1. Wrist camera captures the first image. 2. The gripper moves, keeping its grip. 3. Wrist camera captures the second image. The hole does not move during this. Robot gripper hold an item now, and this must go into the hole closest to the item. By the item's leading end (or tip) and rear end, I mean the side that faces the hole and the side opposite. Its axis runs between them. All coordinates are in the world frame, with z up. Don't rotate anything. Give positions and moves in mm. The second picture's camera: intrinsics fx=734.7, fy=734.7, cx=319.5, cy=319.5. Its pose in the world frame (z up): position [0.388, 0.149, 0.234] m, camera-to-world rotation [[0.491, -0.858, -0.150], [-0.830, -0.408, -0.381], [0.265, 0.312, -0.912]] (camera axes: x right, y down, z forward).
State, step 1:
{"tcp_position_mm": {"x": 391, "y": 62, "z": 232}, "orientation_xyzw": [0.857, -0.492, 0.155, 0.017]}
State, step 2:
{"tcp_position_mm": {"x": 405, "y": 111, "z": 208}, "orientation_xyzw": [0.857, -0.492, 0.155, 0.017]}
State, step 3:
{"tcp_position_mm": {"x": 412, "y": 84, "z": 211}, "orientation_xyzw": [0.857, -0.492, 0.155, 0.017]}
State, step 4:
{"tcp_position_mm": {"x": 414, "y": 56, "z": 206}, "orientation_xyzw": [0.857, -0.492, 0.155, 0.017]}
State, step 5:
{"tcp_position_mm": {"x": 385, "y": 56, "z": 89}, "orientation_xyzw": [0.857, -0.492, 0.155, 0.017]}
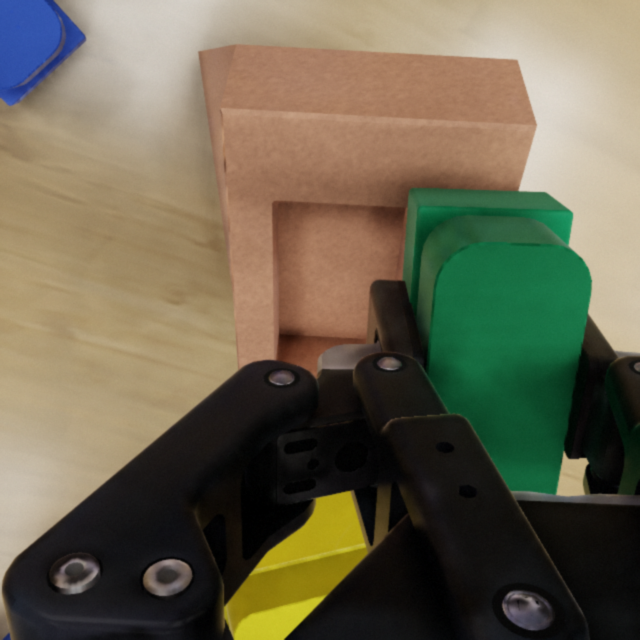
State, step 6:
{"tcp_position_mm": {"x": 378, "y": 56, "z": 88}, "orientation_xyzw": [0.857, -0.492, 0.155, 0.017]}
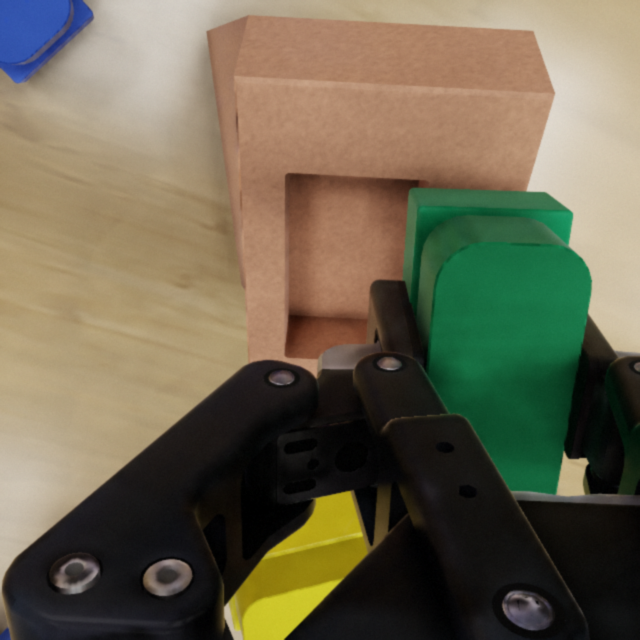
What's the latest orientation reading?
[0.857, -0.492, 0.155, 0.017]
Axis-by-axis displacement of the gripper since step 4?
{"x": -36, "y": 0, "z": -118}
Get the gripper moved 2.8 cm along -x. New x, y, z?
{"x": 350, "y": 56, "z": 88}
